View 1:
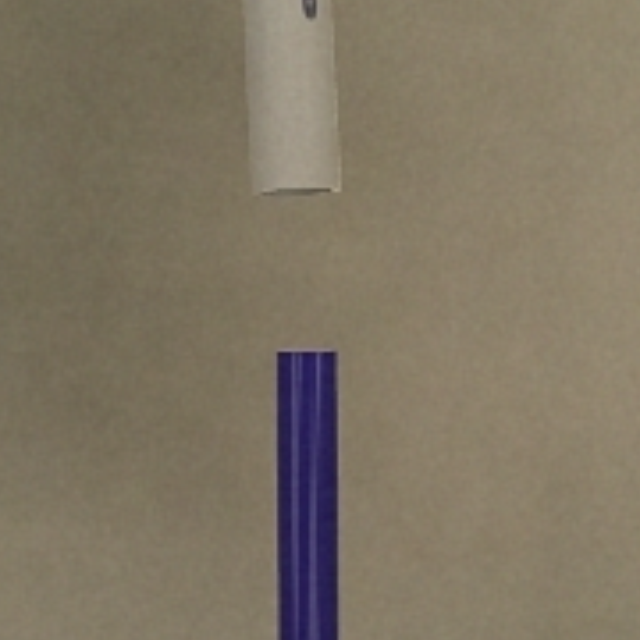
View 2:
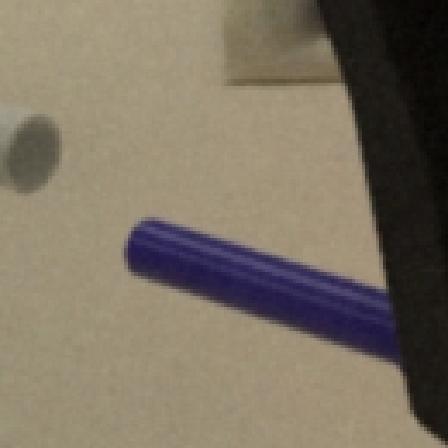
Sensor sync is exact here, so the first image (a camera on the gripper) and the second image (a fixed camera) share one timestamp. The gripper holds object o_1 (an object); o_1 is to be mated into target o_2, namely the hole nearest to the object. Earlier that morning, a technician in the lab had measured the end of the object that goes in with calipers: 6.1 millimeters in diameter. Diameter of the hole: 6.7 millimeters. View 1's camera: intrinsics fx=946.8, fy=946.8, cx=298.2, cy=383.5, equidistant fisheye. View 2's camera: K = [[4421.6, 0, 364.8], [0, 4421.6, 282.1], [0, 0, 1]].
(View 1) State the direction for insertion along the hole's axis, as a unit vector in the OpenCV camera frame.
[-0.05, -0.99, -0.11]

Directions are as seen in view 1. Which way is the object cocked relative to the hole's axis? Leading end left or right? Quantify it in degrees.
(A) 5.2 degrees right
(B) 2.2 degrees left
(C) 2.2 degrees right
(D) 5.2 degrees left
C

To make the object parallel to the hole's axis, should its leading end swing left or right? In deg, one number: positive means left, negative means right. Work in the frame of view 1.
2.2

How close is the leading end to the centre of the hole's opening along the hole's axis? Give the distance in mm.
15.1 mm

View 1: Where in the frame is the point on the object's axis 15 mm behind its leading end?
[307, 500]

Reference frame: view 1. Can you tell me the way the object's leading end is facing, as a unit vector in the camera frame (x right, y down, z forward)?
[-0.01, -1.00, -0.09]

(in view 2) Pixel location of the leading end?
[146, 247]

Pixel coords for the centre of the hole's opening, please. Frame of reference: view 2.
[32, 154]

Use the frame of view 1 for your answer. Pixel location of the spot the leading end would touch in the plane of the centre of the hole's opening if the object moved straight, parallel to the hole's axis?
[298, 197]

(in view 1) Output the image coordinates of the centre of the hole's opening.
[296, 191]

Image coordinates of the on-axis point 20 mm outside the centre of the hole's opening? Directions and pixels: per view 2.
[180, 201]

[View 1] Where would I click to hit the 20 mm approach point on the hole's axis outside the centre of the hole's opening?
[306, 408]

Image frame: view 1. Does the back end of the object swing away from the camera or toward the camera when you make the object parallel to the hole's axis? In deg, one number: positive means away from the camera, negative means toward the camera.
1.4

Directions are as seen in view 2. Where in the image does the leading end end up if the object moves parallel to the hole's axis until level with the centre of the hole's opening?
[36, 211]

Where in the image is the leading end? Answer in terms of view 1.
[306, 350]

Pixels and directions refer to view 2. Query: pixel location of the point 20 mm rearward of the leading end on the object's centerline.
[294, 296]

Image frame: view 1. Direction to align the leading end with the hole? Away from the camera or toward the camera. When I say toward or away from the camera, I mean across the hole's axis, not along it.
Toward

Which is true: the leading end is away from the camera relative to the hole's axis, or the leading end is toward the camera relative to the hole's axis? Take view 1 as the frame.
Away

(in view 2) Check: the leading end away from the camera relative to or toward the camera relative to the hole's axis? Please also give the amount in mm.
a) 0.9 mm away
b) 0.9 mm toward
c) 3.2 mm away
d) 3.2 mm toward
c

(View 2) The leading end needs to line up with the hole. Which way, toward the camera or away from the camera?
Toward

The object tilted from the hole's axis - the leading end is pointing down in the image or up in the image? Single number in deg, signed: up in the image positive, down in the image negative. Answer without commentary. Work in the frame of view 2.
-0.1
